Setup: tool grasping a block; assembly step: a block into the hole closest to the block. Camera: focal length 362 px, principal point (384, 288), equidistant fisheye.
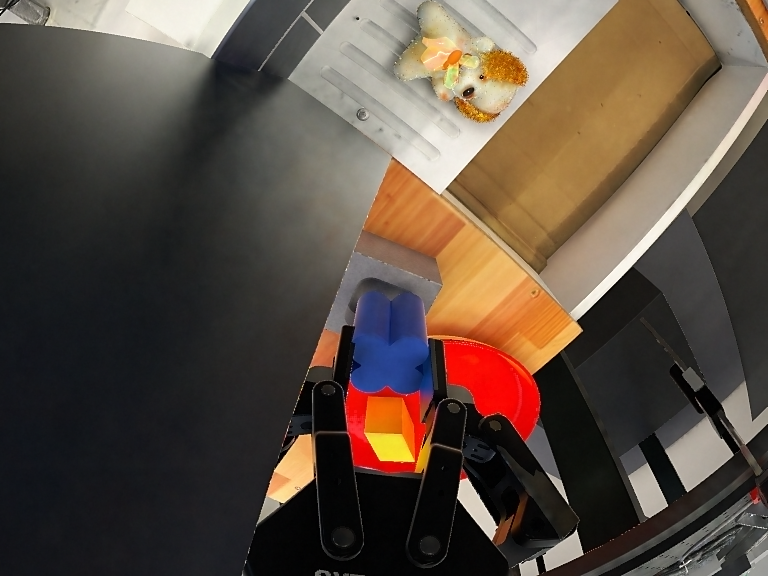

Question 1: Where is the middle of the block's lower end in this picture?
(390, 320)
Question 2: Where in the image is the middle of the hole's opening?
(380, 310)
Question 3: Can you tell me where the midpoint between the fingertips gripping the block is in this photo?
(390, 344)
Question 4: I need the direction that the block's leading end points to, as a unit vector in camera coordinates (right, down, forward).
[0.03, -0.48, 0.87]
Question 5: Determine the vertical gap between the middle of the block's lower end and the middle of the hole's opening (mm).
11.1
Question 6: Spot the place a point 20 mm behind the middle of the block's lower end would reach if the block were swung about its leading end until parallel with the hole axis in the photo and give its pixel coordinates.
(389, 341)
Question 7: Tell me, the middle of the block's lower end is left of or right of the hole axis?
Right
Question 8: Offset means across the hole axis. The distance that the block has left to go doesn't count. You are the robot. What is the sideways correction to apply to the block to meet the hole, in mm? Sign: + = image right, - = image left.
-5.7 mm
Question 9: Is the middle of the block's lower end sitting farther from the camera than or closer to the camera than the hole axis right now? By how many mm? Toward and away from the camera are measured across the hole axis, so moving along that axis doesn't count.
0.7 mm closer
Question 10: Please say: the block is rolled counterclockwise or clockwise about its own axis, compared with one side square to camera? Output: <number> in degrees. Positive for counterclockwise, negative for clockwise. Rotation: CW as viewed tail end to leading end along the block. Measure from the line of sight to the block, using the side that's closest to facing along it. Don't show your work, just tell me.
-1
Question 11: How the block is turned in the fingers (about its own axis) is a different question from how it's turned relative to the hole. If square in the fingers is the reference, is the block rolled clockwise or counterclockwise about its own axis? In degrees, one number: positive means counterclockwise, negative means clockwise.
8
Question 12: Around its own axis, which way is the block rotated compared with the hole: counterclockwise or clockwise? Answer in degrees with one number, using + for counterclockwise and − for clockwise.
21
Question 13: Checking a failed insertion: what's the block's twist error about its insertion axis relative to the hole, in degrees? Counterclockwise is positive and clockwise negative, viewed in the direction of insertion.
21°
